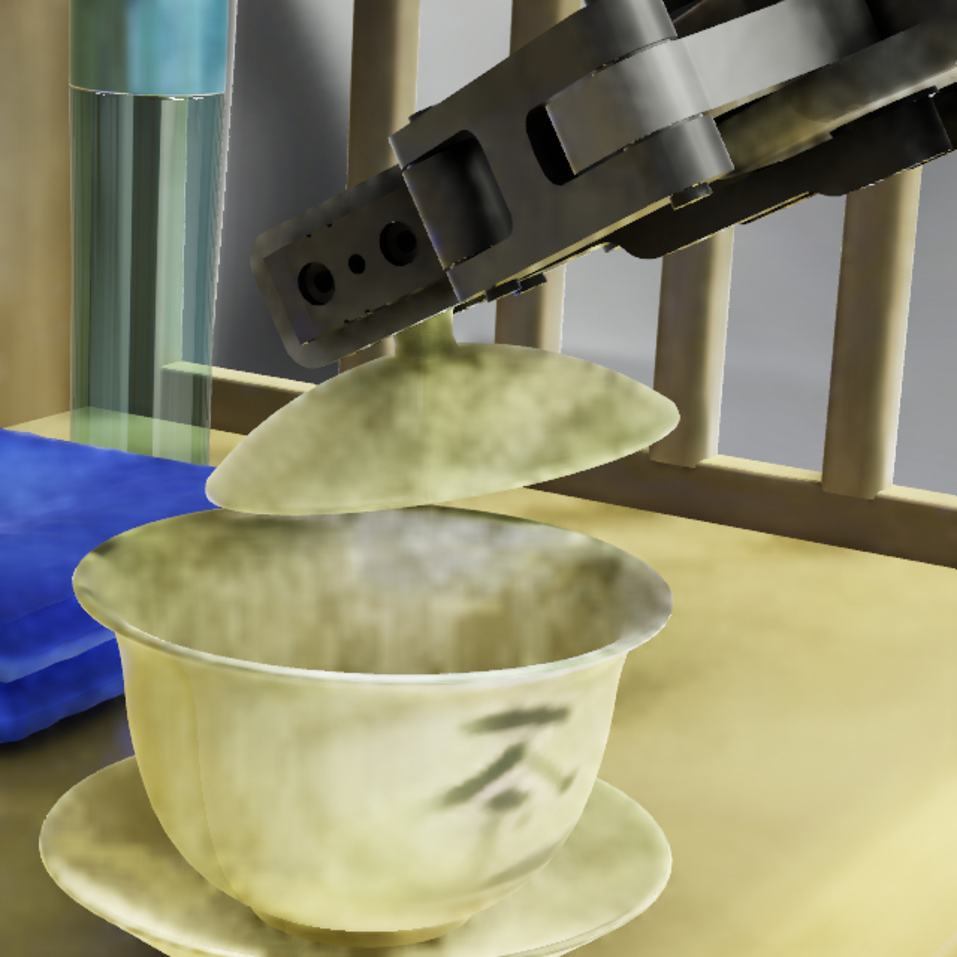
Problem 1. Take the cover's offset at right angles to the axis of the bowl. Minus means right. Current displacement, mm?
-10 mm
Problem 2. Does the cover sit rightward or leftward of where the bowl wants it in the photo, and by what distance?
Rightward, 10 mm
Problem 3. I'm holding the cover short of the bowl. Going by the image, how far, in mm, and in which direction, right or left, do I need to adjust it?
10 mm, left
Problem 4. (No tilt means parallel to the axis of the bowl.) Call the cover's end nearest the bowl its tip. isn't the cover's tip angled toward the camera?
yes
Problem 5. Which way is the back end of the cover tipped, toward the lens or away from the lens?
Away from the lens
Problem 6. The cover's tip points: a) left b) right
b
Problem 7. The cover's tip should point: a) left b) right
a
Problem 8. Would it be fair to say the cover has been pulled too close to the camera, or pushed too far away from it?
pushed
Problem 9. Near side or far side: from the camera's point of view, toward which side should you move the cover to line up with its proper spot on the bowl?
Near side
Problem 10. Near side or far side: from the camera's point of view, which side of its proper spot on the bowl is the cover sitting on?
Far side
